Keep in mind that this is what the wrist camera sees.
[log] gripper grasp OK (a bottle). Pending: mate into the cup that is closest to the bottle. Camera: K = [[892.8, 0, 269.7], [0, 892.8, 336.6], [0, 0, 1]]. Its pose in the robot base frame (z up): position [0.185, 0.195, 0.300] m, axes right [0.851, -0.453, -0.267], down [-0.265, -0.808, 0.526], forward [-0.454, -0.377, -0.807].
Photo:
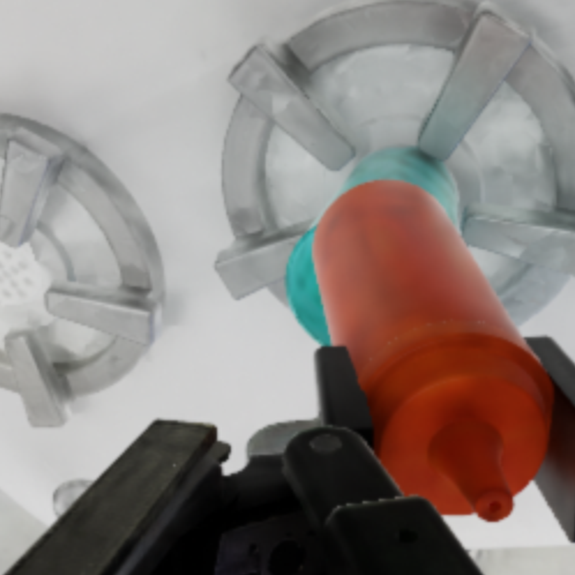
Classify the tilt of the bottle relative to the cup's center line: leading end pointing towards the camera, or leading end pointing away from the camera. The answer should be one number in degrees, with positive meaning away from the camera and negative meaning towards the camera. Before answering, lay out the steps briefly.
Leading end at (382, 246)
50 mm back along its center line: (416, 326)
If it were straight, that would be at (342, 352)
The difference has a component of 42.8 px towards the camera
At about 4.03 px/mm, that's 42.8 / 4.03 = 10.6 mm
Its tail end leans asin(10.6 / 50) = 12° that way, so its leading end points away from the camera
Answer: 12

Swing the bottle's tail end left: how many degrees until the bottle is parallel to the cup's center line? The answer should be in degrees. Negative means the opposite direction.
14

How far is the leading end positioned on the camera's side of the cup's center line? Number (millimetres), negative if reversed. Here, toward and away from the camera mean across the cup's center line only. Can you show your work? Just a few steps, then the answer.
Leading end at (382, 246), cup at (367, 291)
Gap along the axis ≈ 15.7 mm
Pushed straight in, it lands at (391, 220)
Its miss has a component of 75.3 px towards the camera
Scale that way ≈ 3.19 px/mm
Offset = 75.3 / 3.19 = 23.6 mm
Answer: 23.6

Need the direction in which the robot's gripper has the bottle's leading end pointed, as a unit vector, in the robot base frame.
[-0.32, 0.01, -0.95]

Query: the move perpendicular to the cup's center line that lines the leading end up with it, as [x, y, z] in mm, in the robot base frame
[-15.5, -17.8, 0.0]

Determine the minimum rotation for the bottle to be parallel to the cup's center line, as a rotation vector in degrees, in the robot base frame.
[0, -19, 0]
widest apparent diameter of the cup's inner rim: 163 px
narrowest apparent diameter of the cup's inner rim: 139 px
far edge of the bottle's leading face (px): (362, 309)
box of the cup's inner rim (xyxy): [289, 218, 448, 359]
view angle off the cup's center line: 31 deg
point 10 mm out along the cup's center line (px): (360, 309)
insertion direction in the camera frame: [0.27, -0.53, 0.81]
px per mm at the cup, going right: 3.5
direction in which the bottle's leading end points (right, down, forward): [-0.03, -0.42, 0.91]
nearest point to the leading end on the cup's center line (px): (356, 320)
